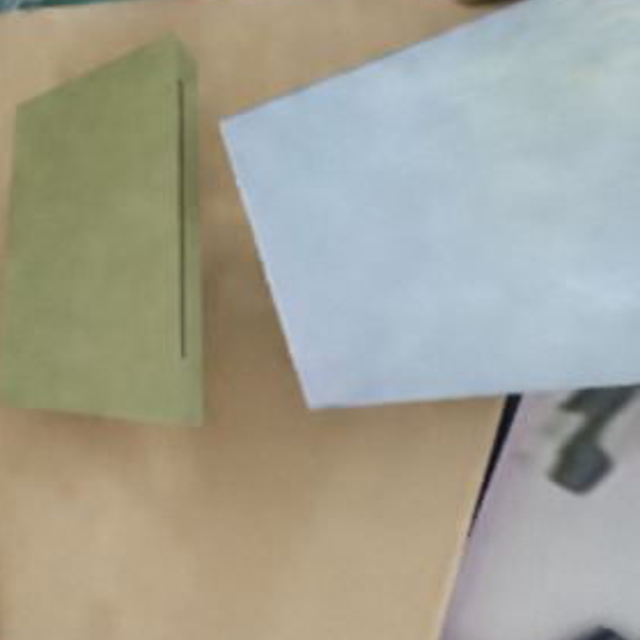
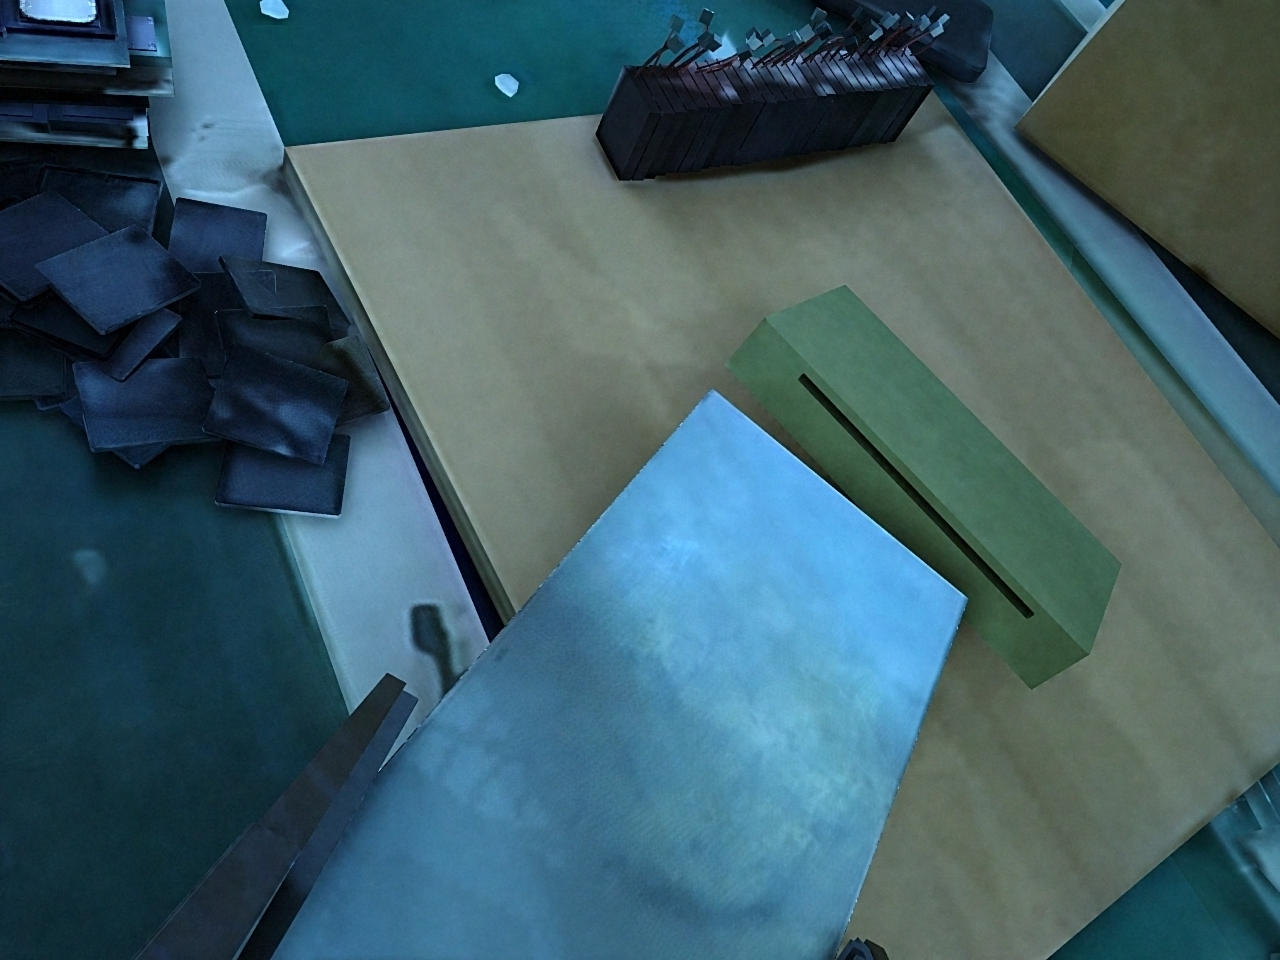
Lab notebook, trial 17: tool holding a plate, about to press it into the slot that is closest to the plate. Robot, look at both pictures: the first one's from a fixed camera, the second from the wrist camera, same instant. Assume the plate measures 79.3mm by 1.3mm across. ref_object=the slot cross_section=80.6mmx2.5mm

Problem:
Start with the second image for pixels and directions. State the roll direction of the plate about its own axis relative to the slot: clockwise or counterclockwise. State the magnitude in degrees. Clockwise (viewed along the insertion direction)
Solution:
counterclockwise, 1 degree
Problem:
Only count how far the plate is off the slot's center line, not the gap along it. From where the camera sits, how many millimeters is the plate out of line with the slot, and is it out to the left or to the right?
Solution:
13.4 mm, to the left
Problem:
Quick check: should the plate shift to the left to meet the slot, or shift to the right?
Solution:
It should shift to the right.
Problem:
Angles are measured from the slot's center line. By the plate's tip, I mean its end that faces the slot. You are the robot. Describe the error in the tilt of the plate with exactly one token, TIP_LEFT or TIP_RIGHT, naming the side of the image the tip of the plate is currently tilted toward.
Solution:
TIP_LEFT
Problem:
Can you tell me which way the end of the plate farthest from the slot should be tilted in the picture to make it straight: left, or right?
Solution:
Left
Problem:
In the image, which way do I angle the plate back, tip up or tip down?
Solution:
Tip down
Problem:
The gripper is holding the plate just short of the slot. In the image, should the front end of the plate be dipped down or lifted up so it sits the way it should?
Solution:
down
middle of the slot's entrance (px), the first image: [182, 211]
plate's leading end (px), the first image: [258, 250]
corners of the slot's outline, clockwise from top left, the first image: [179, 79], [182, 83], [184, 358], [181, 357]
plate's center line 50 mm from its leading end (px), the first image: [572, 173]
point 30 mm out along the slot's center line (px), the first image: [326, 182]
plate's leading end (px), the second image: [838, 494]
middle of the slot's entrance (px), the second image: [912, 493]
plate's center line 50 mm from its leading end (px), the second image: [758, 631]
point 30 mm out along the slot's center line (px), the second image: [871, 536]
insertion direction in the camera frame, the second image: [0.53, -0.31, 0.79]
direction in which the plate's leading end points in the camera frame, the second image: [0.47, -0.55, 0.69]
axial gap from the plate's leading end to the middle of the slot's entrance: 15.3 mm
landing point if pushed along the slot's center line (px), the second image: [860, 474]
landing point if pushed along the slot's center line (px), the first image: [191, 258]
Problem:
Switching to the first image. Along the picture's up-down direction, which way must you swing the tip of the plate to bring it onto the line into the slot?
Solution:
Upward
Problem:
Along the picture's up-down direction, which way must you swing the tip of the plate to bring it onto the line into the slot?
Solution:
Upward
